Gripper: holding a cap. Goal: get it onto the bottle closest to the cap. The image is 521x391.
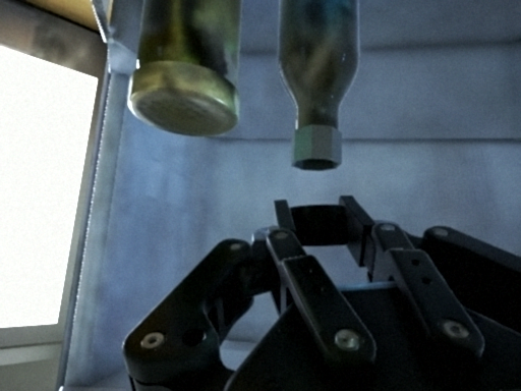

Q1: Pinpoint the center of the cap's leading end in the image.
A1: (315, 207)
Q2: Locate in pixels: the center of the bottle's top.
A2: (315, 165)
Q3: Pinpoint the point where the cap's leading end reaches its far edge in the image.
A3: (315, 209)
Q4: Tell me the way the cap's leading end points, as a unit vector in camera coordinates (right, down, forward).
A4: [-0.03, -0.99, 0.13]
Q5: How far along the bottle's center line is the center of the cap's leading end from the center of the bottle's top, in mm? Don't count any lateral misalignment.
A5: 21 mm
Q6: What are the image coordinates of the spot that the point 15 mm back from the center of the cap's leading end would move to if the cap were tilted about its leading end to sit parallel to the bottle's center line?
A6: (315, 235)
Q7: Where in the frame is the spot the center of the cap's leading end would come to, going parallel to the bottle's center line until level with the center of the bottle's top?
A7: (316, 169)
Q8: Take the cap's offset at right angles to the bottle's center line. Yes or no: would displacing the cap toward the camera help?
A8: Yes
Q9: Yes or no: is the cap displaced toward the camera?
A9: No
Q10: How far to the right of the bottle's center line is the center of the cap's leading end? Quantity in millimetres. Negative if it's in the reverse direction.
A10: 0
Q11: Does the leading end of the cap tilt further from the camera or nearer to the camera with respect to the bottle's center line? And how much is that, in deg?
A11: nearer, 3°
